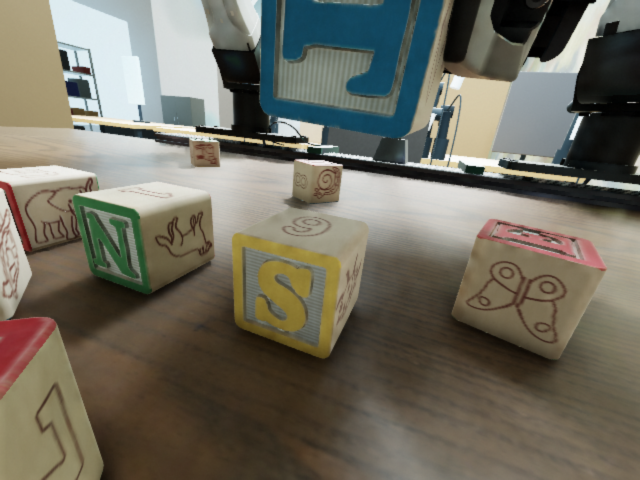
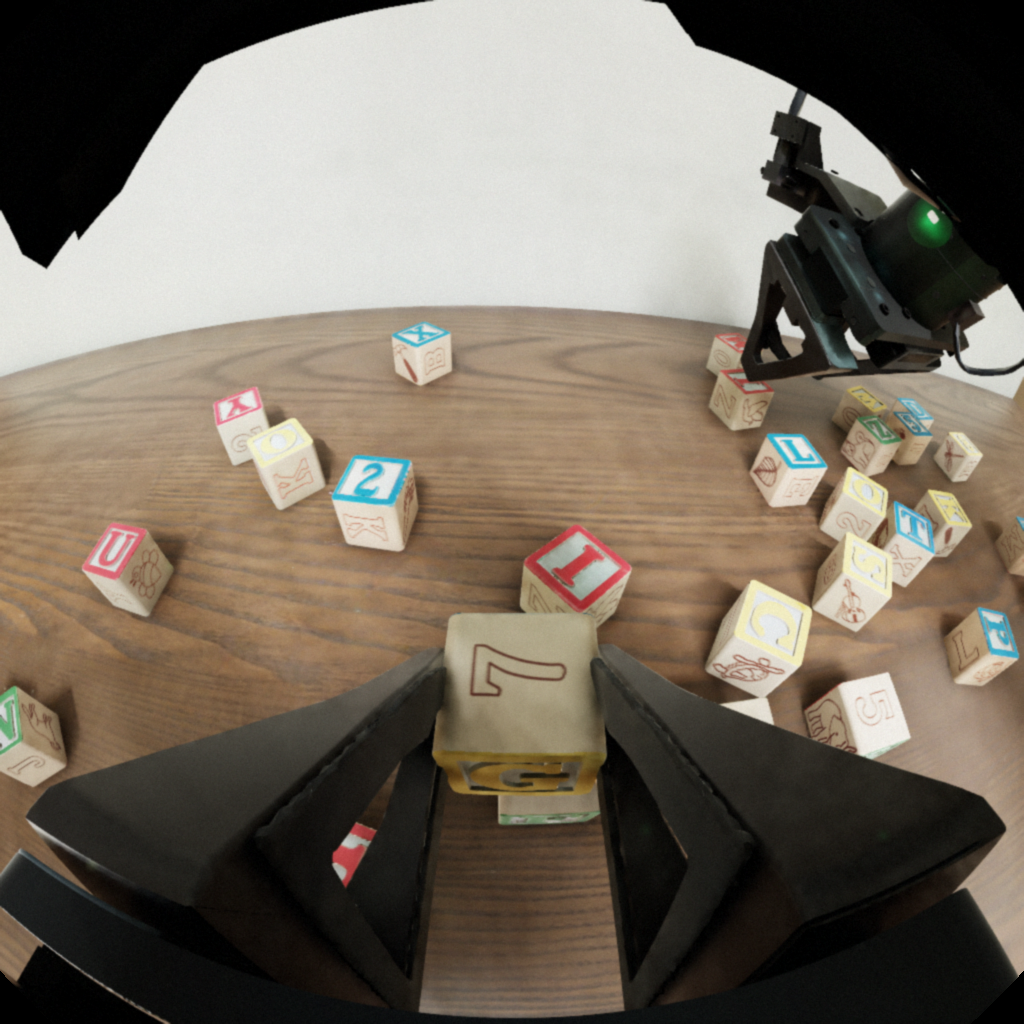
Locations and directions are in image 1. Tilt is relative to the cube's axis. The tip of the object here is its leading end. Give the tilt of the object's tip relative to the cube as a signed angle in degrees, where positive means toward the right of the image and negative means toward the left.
-2.4°

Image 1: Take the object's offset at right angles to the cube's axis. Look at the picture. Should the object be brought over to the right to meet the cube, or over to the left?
left

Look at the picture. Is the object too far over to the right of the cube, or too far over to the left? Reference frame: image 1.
right

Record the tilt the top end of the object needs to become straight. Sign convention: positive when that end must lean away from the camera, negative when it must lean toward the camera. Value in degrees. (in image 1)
5.8°

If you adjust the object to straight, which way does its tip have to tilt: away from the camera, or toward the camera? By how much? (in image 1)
Toward the camera, 5.8 degrees

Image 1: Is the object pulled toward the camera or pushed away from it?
pulled

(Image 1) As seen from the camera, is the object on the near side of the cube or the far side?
near
